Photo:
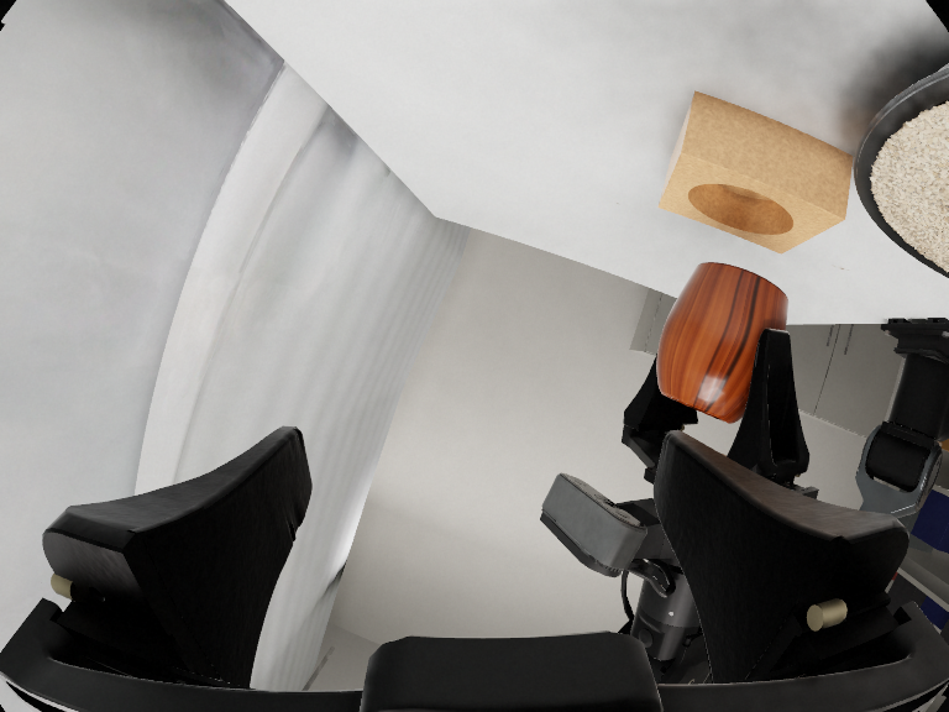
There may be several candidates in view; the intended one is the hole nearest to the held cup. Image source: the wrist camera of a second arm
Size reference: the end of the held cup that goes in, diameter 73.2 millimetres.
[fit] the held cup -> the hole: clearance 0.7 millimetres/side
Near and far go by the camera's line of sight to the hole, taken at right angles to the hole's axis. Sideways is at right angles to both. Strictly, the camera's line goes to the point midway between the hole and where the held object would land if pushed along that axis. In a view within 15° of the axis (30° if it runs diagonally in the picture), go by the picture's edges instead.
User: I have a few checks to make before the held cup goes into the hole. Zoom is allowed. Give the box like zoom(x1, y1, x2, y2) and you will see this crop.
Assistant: zoom(569, 180, 949, 560)
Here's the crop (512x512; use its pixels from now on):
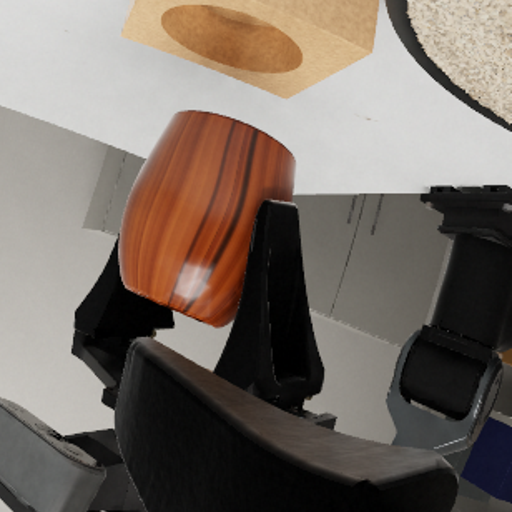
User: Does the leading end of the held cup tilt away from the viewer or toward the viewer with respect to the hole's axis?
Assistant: away
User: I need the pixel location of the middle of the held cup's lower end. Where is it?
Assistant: (234, 141)
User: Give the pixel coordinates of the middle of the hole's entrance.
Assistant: (231, 41)
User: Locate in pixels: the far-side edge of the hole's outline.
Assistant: (227, 65)
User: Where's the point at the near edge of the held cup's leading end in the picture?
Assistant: (241, 120)
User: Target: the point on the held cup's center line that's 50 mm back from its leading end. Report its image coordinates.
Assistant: (198, 242)
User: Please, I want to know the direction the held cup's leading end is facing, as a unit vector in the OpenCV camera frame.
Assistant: [0.39, -0.92, -0.06]
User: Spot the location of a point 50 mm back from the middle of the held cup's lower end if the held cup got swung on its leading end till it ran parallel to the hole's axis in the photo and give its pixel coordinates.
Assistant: (203, 244)
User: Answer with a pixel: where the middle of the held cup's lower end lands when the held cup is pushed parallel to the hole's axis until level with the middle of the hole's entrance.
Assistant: (257, 41)
